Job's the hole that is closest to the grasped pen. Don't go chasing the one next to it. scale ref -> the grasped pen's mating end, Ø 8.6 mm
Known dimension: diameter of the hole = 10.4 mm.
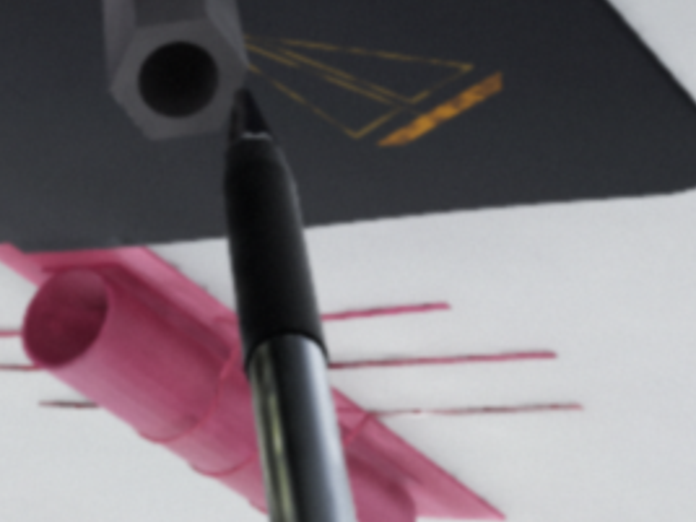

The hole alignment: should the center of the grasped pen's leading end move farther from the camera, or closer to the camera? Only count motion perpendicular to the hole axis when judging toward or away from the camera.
closer
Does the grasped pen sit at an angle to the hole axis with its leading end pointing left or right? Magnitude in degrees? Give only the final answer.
right, 0.6 deg
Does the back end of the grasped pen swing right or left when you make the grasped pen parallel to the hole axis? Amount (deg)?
right, 0.6 deg
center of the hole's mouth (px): [178, 80]
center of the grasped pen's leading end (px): [242, 95]
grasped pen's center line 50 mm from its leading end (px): [272, 282]
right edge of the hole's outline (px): [218, 72]
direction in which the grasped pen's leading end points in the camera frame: [0.06, -0.58, 0.81]
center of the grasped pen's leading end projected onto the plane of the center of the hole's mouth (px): [241, 90]
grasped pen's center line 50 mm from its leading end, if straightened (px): [276, 276]
